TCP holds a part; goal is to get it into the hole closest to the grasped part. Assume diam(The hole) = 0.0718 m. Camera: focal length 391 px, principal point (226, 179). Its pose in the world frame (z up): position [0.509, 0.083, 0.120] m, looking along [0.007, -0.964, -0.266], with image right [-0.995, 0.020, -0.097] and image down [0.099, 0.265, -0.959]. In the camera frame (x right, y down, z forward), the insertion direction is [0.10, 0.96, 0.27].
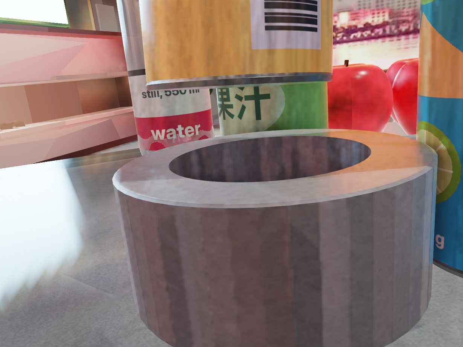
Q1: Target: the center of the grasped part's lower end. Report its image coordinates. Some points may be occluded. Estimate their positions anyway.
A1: (238, 86)
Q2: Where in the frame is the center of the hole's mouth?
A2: (266, 154)
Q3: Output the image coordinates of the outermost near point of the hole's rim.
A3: (272, 181)
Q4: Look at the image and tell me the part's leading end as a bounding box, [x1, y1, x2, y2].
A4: [146, 81, 333, 90]
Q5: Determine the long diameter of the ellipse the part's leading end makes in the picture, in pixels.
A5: 187 px
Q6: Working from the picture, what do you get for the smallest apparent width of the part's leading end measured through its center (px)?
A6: 3 px
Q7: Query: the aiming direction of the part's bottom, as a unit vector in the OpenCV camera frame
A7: [0.05, 0.97, 0.22]
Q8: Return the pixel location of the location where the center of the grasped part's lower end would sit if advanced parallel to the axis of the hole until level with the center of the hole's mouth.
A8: (244, 151)
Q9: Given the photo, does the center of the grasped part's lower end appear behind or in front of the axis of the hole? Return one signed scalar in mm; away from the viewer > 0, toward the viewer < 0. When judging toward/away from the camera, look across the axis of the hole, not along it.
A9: 9.1
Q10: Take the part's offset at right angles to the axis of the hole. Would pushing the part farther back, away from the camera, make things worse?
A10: Yes
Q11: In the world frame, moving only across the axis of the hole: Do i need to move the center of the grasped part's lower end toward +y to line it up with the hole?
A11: Yes
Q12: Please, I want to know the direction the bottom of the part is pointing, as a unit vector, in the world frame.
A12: [0.05, 0.05, -1.00]
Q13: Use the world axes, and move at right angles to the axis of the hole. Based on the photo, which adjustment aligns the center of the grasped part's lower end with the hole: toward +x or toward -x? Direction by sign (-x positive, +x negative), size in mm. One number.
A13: 7.6
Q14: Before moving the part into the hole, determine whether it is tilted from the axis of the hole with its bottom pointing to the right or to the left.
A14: Left
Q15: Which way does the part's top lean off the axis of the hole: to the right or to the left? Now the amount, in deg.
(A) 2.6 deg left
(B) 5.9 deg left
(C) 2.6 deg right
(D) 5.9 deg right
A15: C
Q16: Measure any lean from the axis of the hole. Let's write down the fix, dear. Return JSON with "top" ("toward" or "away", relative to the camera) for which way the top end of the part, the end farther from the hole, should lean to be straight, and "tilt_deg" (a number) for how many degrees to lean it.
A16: {"top": "toward", "tilt_deg": 3.0}
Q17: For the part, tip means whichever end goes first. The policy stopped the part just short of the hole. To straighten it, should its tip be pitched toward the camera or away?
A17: Its tip should be pitched away from the camera.
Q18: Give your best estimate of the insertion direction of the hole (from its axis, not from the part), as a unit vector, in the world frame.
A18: [0.00, 0.00, -1.00]
